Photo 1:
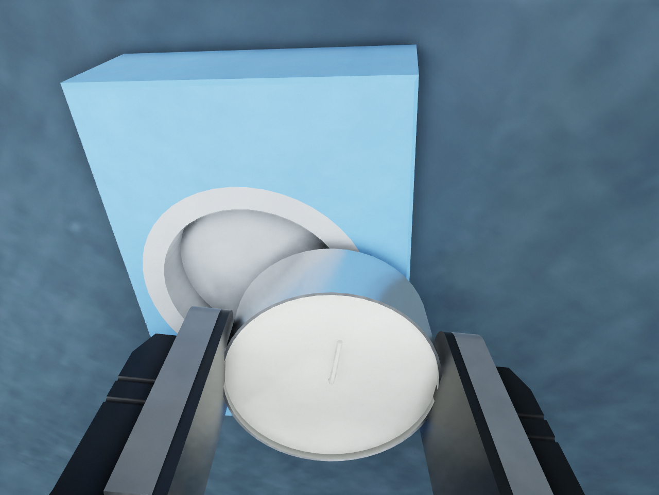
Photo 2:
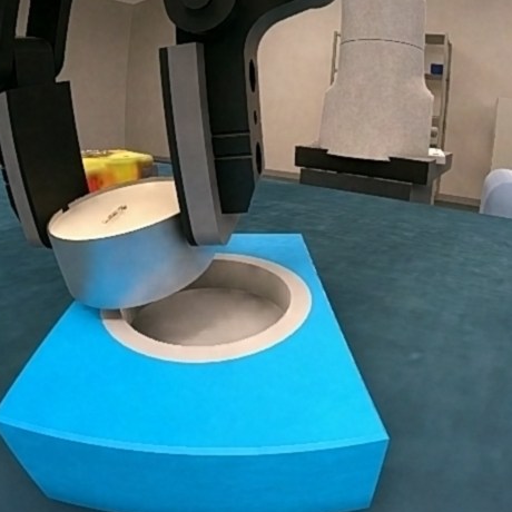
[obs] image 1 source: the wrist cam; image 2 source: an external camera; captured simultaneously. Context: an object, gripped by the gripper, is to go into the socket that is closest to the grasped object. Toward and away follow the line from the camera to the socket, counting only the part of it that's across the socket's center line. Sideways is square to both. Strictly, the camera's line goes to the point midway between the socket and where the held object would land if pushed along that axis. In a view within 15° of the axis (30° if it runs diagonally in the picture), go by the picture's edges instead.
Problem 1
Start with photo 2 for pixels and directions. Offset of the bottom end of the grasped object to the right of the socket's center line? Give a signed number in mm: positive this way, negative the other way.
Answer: -14.5

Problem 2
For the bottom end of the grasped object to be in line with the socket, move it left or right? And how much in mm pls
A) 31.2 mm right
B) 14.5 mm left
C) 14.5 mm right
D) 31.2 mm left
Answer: C

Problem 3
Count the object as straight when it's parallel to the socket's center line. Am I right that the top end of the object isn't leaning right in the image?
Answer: Yes

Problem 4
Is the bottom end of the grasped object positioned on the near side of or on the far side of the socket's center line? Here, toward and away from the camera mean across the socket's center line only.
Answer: Far side

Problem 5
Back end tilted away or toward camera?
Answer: toward

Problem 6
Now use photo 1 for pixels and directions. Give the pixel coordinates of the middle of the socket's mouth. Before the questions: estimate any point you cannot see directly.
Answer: (256, 292)

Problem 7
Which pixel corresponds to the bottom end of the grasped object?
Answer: (331, 331)

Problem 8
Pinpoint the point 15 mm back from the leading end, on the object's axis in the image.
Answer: (330, 385)

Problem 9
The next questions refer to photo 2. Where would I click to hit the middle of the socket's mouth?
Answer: (204, 293)

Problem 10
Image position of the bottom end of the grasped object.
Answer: (140, 261)

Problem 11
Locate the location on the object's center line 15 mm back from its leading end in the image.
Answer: (124, 202)

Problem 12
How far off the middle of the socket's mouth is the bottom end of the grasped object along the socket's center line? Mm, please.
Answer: 5.5 mm

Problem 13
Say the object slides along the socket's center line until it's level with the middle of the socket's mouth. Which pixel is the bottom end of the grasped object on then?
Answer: (143, 282)

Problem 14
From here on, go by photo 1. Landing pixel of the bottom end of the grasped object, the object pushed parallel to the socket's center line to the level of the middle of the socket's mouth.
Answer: (334, 313)

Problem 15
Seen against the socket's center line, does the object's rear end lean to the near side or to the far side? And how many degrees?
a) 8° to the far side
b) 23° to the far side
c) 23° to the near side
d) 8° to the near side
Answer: d

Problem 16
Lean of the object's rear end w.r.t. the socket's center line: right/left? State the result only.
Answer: Right

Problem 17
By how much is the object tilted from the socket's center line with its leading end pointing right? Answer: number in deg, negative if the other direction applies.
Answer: -5
